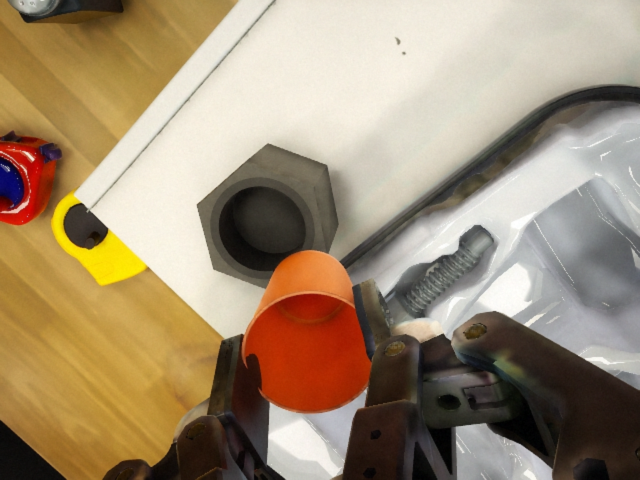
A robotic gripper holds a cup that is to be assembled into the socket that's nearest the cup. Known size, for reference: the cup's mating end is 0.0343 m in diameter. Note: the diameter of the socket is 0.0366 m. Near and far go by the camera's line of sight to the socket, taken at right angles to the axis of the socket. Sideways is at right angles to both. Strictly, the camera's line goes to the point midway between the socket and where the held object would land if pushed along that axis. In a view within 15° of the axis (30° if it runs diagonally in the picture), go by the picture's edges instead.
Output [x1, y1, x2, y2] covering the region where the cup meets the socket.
[100, 120, 460, 480]
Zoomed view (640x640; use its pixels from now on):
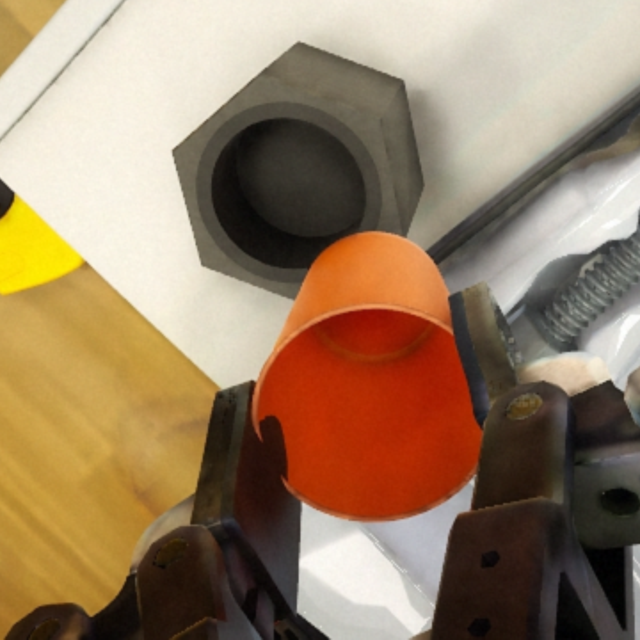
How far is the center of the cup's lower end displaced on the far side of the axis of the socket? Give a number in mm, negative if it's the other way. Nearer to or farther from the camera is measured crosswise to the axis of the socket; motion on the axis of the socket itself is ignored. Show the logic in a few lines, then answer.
Leading end at [373, 296], socket at [287, 195]
Gap along the axis ≈ 23.7 mm
Pushed straight in, it lands at [389, 256]
Its miss has a component of 5.7 px to the far side
Scale that way ≈ 4.0 px/mm
Offset = 5.7 / 4.0 = 1.4 mm
Answer: 1.4
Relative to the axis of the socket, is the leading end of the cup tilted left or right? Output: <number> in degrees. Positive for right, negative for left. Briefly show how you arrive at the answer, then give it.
Leading end at [373, 296]
50 mm back along its center line: [372, 413]
If it were straight, that would be at [328, 415]
The difference has a component of 37.6 px right
At about 5.96 px/mm, that's 37.6 / 5.96 = 6.3 mm
Its tail end leans asin(6.3 / 50) = 7° that way, so its leading end points left
Answer: -7
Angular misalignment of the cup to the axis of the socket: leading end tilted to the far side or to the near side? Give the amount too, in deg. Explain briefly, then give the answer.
Leading end at [373, 296]
50 mm back along its center line: [372, 413]
If it were straight, that would be at [328, 415]
The difference has a component of 20.6 px to the near side
At about 5.21 px/mm, that's 20.6 / 5.21 = 4.0 mm
Its tail end leans asin(4.0 / 50) = 5° that way, so its leading end points to the far side
Answer: 5° to the far side
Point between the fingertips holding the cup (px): [374, 375]
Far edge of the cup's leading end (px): [342, 354]
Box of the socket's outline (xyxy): [211, 118, 365, 268]
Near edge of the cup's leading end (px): [406, 236]
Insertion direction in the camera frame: [0.14, -0.33, 0.94]
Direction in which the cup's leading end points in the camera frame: [-0.01, -0.32, 0.95]
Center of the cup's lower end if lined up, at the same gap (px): [262, 230]
